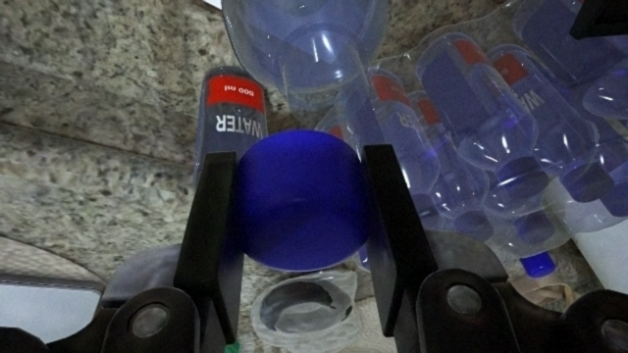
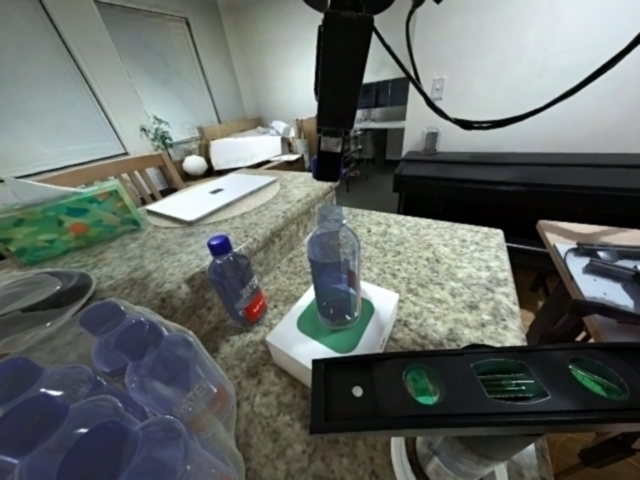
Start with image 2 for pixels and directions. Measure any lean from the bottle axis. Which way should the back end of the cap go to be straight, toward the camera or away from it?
Toward the camera, by 4°.

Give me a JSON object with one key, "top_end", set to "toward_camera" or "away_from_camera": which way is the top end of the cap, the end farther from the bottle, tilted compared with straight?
{"top_end": "away_from_camera"}

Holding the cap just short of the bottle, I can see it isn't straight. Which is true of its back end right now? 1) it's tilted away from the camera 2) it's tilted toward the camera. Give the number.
1

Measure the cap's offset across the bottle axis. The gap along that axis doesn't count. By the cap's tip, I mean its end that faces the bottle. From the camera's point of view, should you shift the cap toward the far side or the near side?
The near side

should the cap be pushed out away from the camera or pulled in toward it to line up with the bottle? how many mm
pulled in toward the camera, 12.1 mm

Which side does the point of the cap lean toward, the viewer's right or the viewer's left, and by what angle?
The viewer's left, 2°

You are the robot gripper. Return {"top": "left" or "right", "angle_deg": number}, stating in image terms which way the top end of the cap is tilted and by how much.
{"top": "right", "angle_deg": 2}
